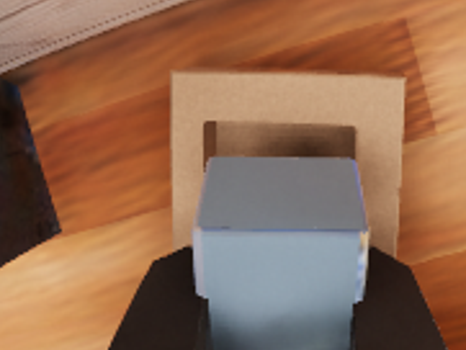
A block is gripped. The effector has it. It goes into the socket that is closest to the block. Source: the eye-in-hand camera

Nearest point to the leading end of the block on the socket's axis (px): (266, 214)
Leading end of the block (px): (281, 219)
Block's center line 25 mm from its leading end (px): (280, 289)
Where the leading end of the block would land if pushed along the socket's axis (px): (291, 202)
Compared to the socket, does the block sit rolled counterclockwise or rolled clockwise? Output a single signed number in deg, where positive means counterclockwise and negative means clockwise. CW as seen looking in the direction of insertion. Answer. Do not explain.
-1.1
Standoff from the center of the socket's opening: 15.0 mm
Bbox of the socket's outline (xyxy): [202, 120, 356, 274]
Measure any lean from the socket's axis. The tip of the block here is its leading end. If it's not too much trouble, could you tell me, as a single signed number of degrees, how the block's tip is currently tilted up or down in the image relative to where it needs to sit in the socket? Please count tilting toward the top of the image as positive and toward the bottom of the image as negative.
+14.9°
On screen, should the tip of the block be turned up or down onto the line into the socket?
down
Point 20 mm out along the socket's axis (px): (261, 221)
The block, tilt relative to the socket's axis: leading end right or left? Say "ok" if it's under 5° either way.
Left
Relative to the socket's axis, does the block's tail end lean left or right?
Right
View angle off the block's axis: 29.9°
